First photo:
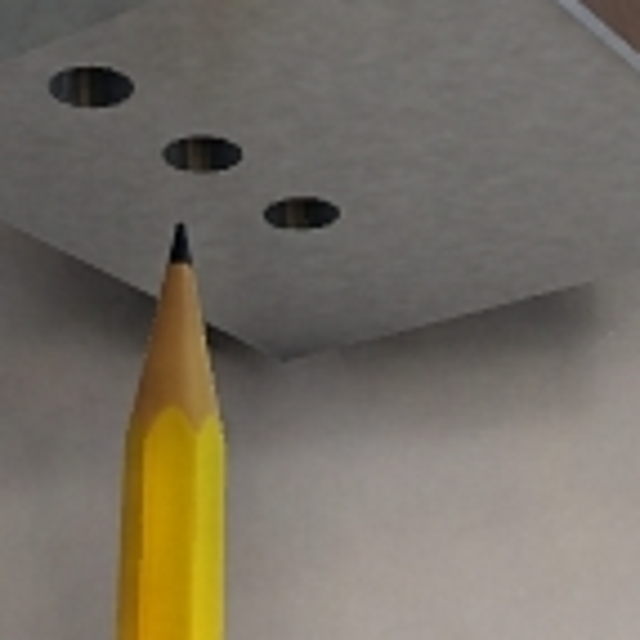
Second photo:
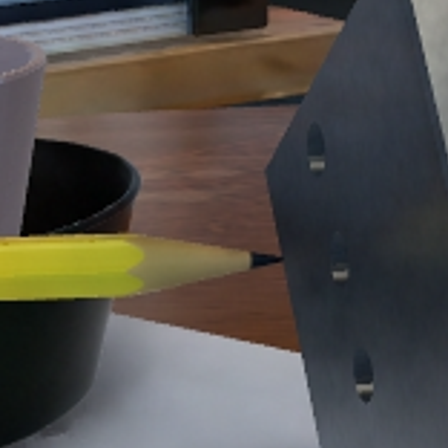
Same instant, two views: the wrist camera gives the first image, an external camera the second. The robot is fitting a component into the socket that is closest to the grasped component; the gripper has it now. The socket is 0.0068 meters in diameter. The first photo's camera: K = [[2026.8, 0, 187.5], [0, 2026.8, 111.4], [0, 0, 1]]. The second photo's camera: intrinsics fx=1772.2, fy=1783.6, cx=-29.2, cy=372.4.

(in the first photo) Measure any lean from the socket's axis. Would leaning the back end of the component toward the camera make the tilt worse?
Yes

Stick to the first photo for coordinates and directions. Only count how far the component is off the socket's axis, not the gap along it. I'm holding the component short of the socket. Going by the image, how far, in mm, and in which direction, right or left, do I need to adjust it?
1.8 mm, right
